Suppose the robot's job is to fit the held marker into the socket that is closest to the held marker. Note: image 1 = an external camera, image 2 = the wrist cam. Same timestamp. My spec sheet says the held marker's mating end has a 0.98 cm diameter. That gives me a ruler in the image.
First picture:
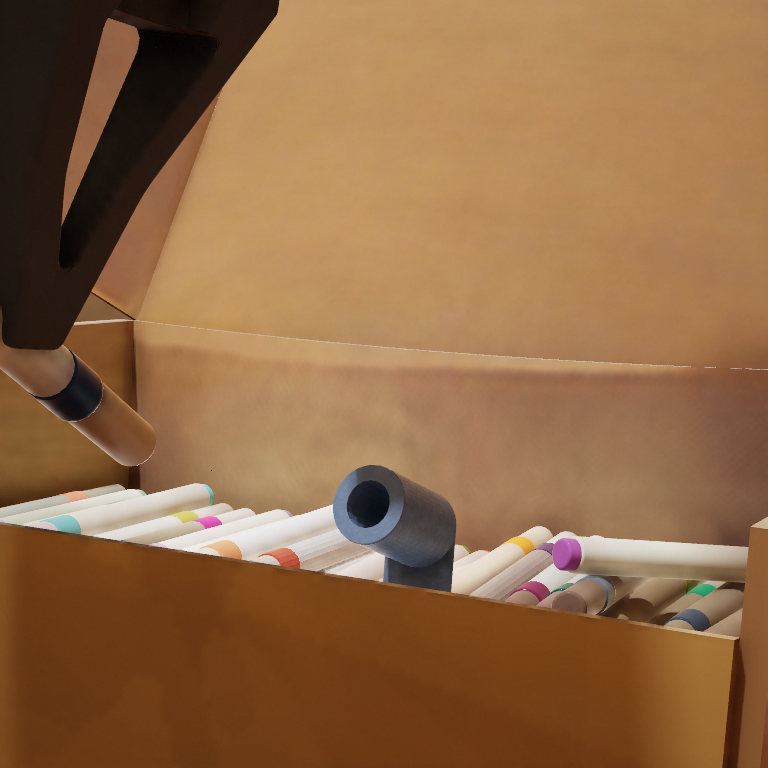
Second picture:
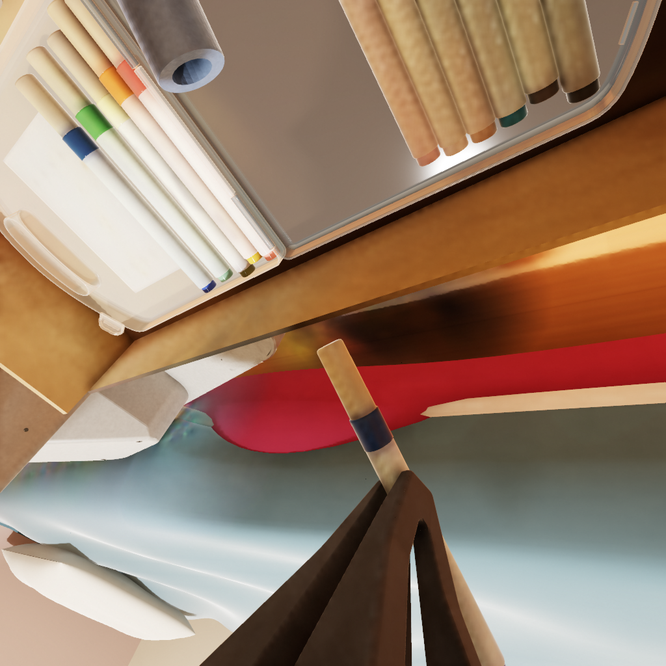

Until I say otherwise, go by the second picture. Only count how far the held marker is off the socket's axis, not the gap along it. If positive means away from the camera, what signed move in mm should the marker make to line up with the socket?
-9.0 mm
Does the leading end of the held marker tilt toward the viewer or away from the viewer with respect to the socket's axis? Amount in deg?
away, 11°
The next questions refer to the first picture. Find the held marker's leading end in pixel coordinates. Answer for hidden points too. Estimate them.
[135, 445]
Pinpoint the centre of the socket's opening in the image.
[368, 504]
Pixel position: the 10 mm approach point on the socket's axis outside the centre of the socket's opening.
[347, 494]
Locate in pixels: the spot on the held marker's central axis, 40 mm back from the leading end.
[44, 366]
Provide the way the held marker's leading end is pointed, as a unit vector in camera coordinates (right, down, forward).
[0.31, 0.38, 0.87]
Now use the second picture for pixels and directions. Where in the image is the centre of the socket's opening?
[192, 72]
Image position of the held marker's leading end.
[328, 344]
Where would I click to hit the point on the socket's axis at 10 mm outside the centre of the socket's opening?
[209, 108]
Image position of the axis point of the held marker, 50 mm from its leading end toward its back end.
[394, 475]
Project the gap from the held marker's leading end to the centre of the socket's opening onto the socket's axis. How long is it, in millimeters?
87.1 mm
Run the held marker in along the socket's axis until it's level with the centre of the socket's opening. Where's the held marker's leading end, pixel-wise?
[205, 84]
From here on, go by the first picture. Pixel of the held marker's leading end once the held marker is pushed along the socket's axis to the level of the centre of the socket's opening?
[345, 535]
